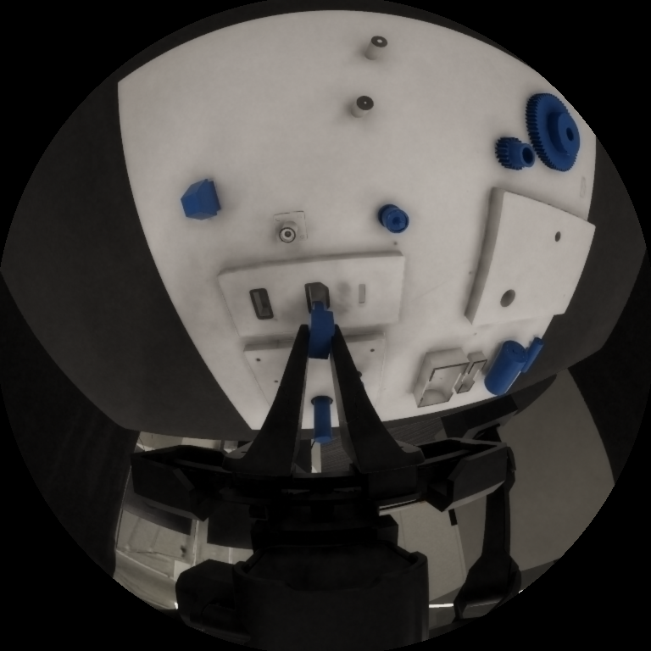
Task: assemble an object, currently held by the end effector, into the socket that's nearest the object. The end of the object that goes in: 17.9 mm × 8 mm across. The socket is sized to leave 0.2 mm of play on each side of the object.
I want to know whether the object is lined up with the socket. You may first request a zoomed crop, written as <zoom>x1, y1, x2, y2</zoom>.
<zoom>250, 250, 360, 360</zoom>
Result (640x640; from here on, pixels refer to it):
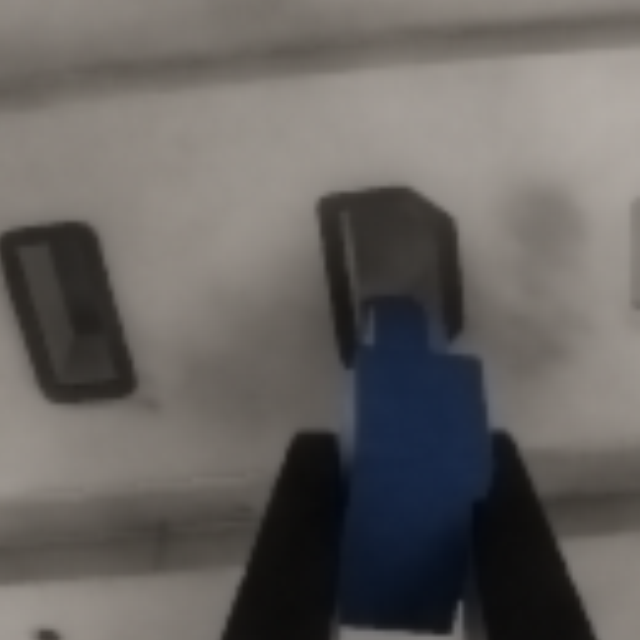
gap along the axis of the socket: 8.6 mm
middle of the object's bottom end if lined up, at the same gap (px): [395, 325]
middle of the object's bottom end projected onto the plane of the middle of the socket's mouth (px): [396, 326]
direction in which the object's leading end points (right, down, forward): [-0.05, -0.63, 0.78]

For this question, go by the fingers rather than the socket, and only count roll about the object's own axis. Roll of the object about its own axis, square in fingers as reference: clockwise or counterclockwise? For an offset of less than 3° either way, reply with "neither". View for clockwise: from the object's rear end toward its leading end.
clockwise
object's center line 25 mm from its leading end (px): [406, 534]

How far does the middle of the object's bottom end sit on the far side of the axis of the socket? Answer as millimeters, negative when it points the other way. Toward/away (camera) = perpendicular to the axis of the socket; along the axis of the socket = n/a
+5.9

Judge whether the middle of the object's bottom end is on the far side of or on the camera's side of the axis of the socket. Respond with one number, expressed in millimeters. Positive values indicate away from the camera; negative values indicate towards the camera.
+5.9

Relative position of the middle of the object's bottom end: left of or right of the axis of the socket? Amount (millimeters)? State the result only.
right, 0.1 mm

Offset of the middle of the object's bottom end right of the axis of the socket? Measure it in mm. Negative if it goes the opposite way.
+0.1

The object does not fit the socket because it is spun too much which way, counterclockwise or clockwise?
clockwise

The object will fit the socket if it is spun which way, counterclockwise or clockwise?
counterclockwise
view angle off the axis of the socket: 32°
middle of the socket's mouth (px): [394, 281]

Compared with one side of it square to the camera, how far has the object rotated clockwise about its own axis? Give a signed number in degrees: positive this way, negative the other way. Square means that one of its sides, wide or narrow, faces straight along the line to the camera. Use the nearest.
+11
